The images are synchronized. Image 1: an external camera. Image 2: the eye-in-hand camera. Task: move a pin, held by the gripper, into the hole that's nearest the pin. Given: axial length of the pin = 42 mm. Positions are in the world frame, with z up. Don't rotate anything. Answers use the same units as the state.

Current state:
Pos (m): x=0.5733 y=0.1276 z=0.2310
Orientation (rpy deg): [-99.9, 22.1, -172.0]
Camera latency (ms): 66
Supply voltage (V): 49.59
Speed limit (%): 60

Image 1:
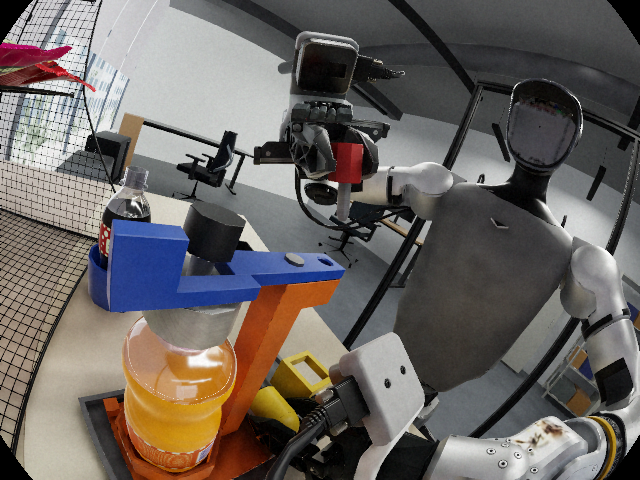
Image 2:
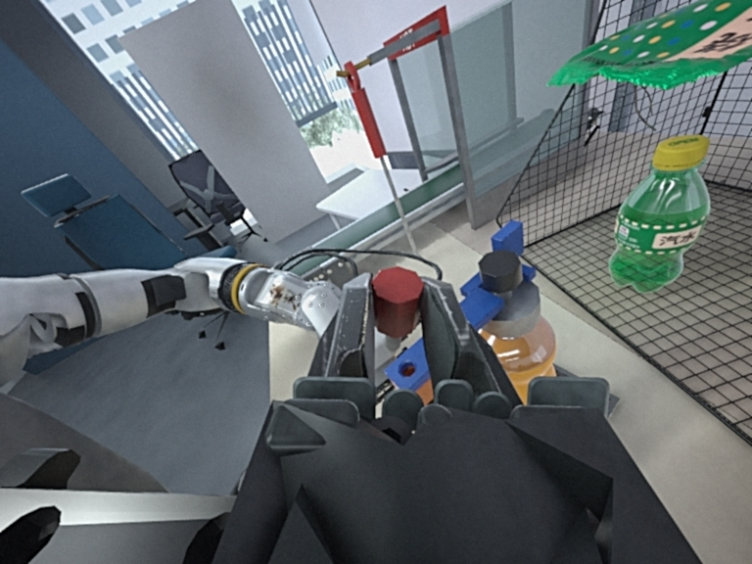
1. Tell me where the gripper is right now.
x=0.5733 y=0.1276 z=0.2310
